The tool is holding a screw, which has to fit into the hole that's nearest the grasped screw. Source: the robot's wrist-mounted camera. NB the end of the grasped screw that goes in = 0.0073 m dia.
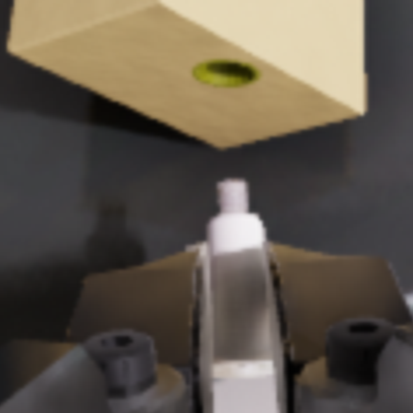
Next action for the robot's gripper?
Swing the screw's rear end 5.3° to the left, pivoting on its leading end. Move the screw 1 mm to the left and 3 mm further from the camera. Then slide it straight in.
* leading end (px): (232, 182)
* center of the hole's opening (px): (225, 73)
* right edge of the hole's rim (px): (255, 75)
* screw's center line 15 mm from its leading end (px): (238, 299)
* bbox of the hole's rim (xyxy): [196, 62, 255, 85]
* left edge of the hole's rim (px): (196, 72)
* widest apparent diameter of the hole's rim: 58 px
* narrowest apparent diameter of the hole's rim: 23 px
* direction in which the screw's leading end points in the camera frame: [-0.06, -0.87, 0.49]
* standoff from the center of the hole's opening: 16 mm
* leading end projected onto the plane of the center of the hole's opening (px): (236, 66)
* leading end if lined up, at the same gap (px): (220, 188)
